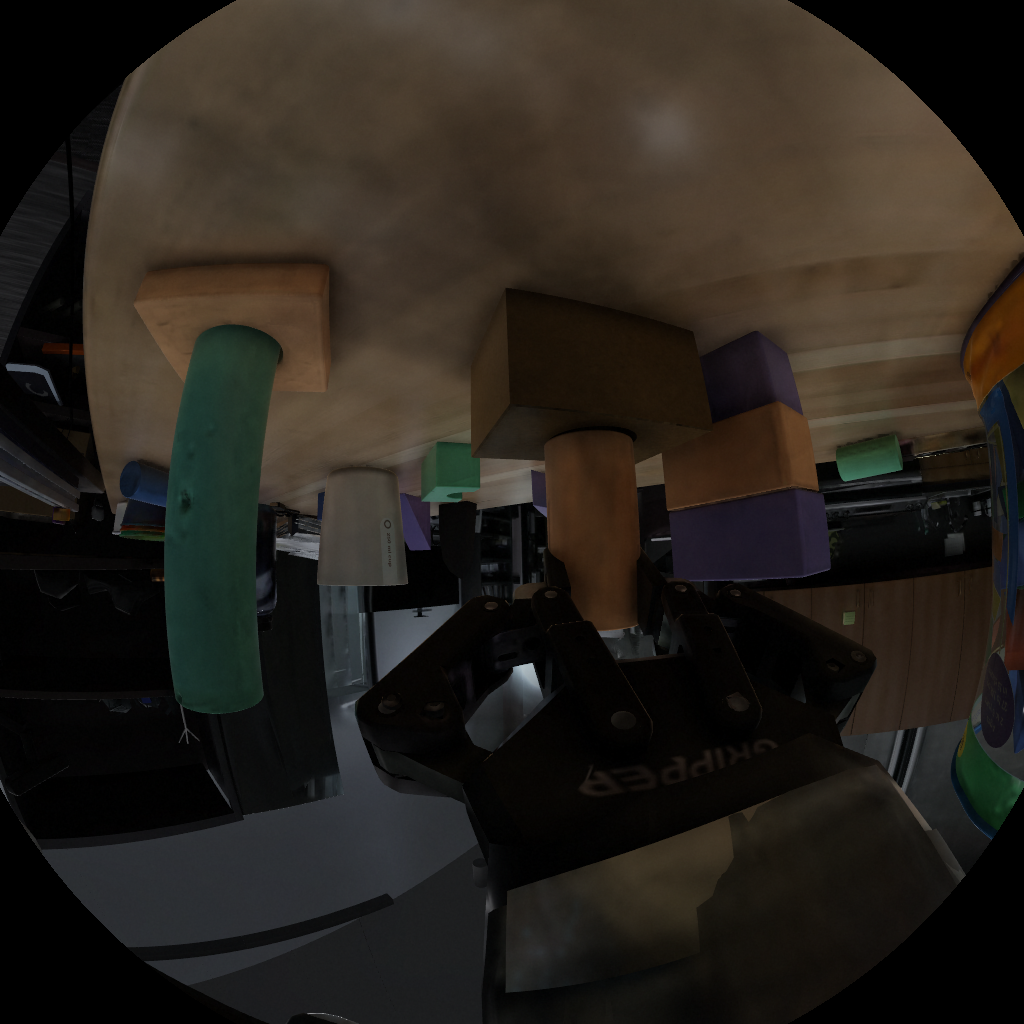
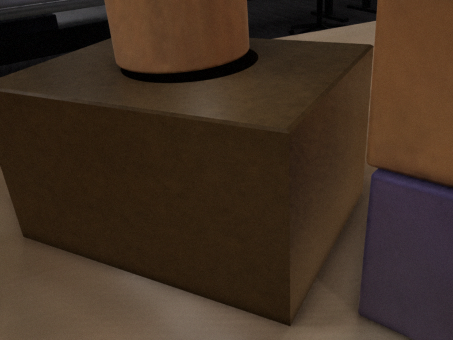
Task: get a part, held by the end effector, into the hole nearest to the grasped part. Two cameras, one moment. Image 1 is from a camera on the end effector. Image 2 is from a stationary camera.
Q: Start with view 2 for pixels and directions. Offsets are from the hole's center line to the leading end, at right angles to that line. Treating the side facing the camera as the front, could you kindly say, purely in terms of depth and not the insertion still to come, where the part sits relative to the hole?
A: Behind it
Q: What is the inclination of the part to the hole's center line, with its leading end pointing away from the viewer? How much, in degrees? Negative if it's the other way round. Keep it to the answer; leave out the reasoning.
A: 0
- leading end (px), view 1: [588, 443]
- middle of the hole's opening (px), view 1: [592, 441]
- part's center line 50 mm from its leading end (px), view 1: [594, 562]
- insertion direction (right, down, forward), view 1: [-0.04, -0.99, 0.13]
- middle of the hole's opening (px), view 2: [189, 61]
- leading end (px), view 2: [183, 54]
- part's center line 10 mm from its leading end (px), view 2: [179, 18]
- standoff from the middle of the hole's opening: 1.6 mm
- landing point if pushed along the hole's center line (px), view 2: [183, 59]
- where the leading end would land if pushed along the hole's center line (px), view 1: [588, 440]
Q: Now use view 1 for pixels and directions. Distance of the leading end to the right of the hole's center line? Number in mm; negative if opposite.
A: -1.8
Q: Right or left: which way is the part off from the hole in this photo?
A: It's off to the left.
